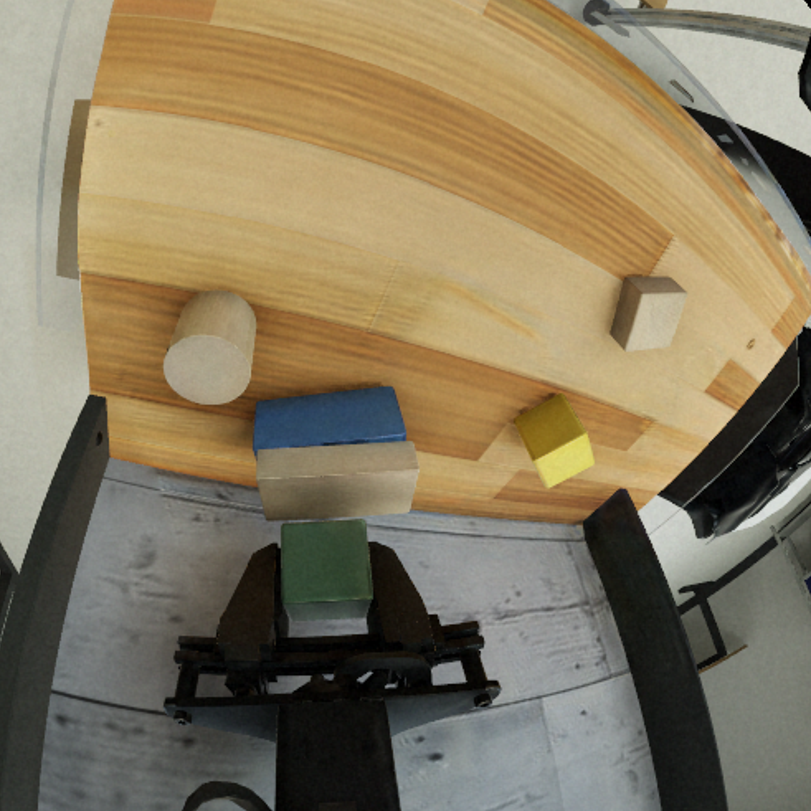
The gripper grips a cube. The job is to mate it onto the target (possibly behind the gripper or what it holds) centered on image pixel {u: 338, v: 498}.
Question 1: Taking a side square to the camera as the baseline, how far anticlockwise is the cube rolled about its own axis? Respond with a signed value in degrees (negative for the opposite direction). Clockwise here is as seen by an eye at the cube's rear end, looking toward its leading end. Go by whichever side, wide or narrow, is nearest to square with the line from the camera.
0

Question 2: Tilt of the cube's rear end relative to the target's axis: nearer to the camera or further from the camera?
Further

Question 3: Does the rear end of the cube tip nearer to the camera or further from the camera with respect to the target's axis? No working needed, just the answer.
Further

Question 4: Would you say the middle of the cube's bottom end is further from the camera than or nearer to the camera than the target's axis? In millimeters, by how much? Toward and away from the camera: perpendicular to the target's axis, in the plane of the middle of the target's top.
Further, 7 mm

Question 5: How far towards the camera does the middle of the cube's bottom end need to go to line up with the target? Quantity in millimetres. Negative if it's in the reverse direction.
7

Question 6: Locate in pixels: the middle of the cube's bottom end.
(324, 536)

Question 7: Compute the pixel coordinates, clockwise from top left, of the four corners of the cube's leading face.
(280, 521), (365, 516), (361, 547), (288, 551)

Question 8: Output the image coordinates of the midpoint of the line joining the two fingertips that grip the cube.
(325, 564)

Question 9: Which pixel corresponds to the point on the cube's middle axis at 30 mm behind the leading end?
(328, 611)

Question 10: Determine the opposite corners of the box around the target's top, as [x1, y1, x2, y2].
[255, 469, 420, 522]

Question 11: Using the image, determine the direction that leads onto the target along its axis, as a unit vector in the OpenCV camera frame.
[-0.05, -0.70, 0.71]

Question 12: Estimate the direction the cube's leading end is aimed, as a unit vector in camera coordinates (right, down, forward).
[-0.05, -0.78, 0.63]

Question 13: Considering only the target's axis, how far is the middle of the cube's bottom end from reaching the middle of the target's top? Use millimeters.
12 mm

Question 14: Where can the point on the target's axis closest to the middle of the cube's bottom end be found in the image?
(341, 525)

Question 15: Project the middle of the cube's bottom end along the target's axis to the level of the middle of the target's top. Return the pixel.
(322, 509)
